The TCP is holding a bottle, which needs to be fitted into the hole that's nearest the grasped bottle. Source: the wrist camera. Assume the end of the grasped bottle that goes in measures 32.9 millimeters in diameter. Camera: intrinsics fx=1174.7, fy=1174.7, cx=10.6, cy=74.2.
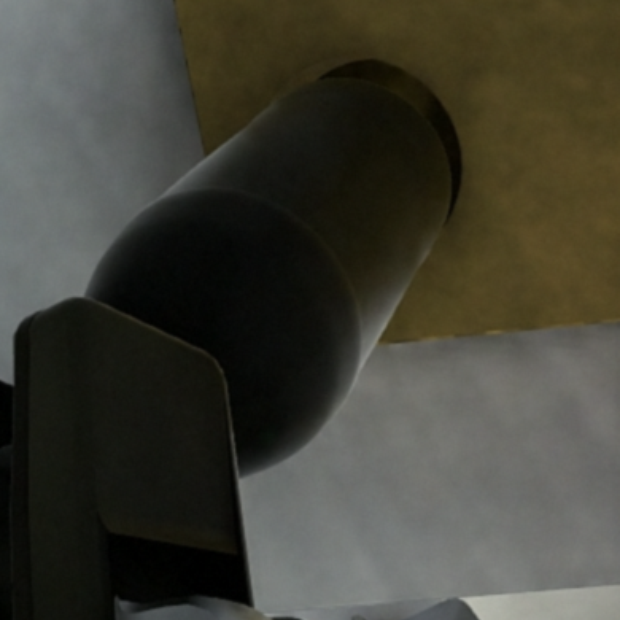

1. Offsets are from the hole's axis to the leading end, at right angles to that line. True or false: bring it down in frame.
False
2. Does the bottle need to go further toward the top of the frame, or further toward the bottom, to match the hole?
Further toward the top
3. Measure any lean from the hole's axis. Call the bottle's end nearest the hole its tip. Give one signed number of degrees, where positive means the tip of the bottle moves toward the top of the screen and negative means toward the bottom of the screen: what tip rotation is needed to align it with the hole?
-14
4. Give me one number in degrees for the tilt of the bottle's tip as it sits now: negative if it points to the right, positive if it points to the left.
-2°
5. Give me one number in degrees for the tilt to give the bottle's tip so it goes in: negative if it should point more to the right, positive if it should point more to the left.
+2°
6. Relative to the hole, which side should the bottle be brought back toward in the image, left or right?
Left
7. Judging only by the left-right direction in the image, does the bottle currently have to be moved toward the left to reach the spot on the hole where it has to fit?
Yes
